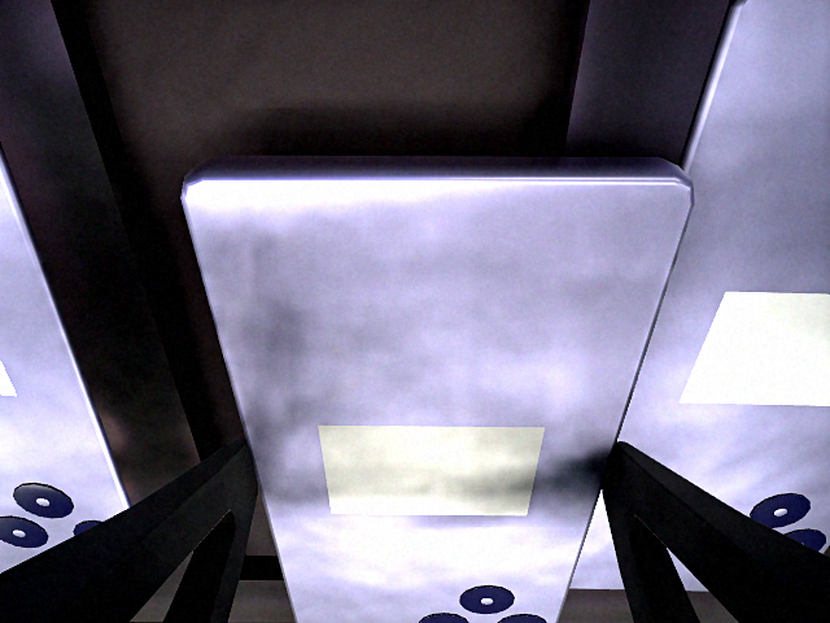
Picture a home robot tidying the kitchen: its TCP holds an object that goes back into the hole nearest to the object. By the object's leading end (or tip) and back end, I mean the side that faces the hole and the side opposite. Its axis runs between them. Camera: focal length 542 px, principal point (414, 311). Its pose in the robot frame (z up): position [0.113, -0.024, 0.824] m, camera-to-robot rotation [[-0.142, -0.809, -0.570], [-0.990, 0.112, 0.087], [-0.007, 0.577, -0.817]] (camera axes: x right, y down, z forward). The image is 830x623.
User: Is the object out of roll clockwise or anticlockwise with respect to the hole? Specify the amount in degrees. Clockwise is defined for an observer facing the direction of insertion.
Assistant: 1° anticlockwise
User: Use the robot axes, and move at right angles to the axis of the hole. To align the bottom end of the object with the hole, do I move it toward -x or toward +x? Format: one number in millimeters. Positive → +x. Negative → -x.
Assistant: +28.5
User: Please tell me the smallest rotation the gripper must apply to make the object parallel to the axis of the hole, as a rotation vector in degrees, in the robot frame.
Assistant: [0, 1, 0]
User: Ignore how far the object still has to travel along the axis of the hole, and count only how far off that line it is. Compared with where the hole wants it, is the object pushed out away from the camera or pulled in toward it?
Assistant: Pushed out
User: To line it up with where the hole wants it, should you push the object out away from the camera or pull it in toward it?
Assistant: Pull in
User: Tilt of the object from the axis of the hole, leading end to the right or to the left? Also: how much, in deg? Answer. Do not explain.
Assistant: 0°
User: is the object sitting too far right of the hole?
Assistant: yes
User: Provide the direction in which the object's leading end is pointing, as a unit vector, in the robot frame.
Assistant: [0.01, -0.01, -1.00]
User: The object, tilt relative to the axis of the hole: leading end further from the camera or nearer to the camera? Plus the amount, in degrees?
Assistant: 1° nearer
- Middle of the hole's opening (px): (349, 385)
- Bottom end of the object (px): (428, 482)
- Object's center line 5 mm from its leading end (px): (428, 500)
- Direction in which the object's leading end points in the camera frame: [0.01, -0.59, 0.81]
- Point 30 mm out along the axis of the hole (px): (330, 505)
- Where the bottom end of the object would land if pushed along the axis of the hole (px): (428, 464)
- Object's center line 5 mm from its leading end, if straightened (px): (428, 500)
